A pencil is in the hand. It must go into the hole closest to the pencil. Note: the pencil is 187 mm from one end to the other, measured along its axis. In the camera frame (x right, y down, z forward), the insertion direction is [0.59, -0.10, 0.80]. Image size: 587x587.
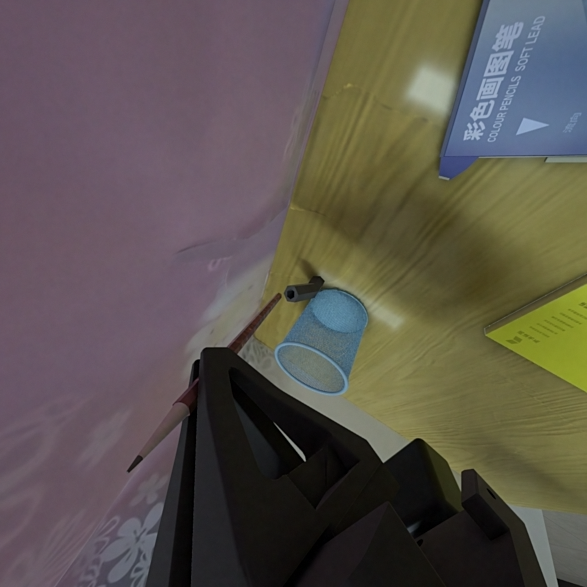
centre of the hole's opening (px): [290, 294]
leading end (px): [278, 295]
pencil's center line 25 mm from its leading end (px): [273, 302]
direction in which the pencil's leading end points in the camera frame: [0.15, -0.24, 0.96]
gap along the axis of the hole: 17.5 mm
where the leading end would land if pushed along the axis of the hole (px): [288, 294]
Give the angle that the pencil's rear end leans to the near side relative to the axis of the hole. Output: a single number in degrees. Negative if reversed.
26
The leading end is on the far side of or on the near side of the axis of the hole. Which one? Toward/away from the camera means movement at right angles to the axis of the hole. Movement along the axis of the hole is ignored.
far side
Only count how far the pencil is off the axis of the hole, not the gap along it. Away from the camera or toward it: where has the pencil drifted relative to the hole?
Away from it
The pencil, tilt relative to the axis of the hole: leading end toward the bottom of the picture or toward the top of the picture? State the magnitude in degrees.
up, 12°
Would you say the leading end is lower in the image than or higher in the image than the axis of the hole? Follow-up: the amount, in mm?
higher, 0.4 mm
